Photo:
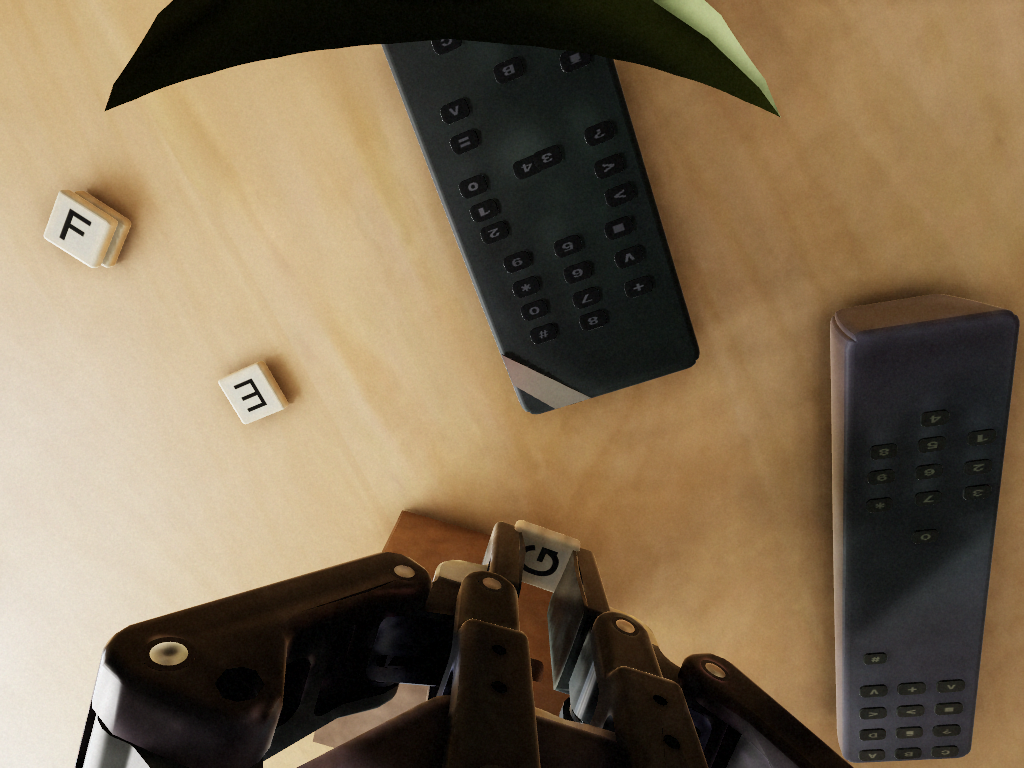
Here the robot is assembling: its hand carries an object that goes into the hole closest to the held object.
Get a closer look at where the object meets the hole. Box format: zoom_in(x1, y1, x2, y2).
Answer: zoom_in(360, 460, 610, 710)
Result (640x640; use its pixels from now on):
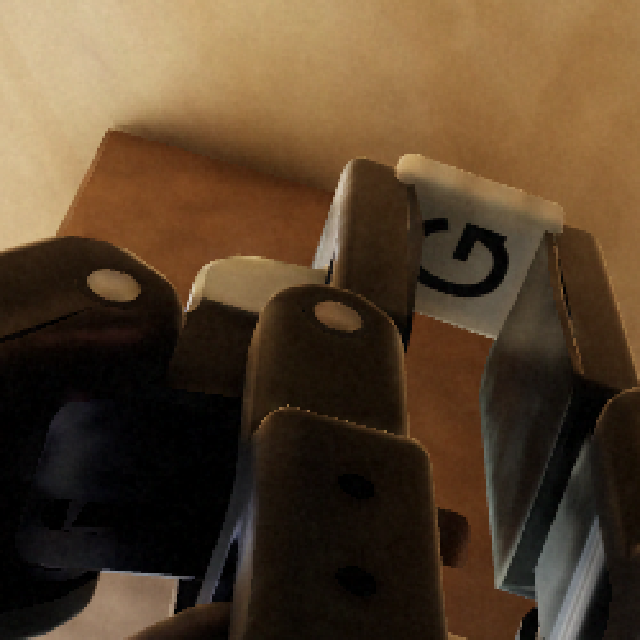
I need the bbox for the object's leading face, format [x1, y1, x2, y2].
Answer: [348, 267, 510, 348]
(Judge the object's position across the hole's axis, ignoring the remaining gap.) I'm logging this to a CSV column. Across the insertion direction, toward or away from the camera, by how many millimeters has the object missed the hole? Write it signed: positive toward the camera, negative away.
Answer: -5.6
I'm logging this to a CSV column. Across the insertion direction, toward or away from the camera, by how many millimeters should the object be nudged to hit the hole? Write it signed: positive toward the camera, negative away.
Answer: 5.6
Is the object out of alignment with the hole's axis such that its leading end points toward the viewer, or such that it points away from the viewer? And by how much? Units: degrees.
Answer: 6° away
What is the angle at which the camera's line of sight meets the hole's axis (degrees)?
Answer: 46
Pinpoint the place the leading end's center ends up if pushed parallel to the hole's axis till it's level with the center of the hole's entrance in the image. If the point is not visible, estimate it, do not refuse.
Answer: (371, 476)
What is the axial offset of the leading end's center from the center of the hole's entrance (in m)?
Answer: 0.0254
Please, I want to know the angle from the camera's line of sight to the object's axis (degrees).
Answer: 47
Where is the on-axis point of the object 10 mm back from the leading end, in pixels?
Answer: (458, 244)
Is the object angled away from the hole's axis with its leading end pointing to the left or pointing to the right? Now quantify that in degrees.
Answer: 4° left
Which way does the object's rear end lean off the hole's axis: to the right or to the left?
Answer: Right
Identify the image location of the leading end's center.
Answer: (430, 307)
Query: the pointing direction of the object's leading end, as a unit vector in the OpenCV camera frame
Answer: [-0.30, 0.84, 0.46]
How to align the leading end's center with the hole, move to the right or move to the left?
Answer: Right
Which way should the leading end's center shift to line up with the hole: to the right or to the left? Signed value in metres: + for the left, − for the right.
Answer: -0.0018
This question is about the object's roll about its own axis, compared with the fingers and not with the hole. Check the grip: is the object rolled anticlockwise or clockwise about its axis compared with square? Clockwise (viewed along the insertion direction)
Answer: Clockwise
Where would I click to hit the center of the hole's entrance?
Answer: (374, 516)
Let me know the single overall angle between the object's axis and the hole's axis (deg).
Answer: 7
